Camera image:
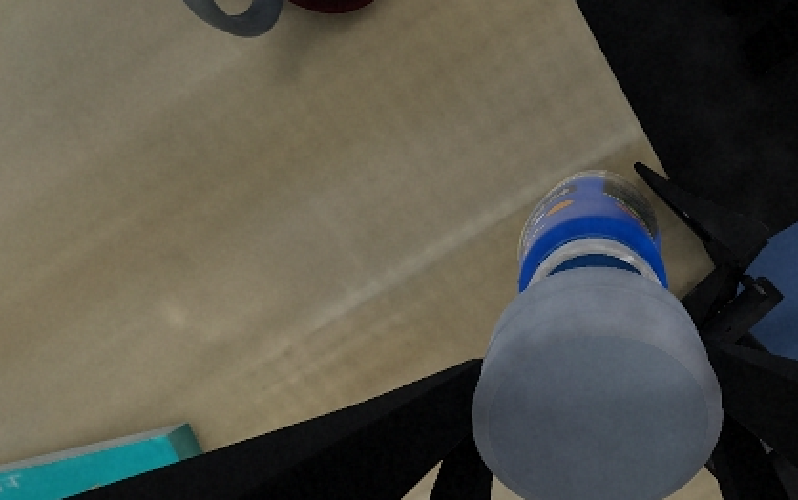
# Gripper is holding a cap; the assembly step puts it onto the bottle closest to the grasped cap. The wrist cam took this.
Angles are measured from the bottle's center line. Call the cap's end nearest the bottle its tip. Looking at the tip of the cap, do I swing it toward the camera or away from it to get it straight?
Away
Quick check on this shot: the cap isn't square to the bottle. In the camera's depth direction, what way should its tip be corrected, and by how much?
Away from the camera, 12°
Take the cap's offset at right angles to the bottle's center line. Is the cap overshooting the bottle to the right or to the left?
left
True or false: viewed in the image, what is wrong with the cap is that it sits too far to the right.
False
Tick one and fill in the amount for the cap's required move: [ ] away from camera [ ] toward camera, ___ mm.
Toward camera, 3.2 mm
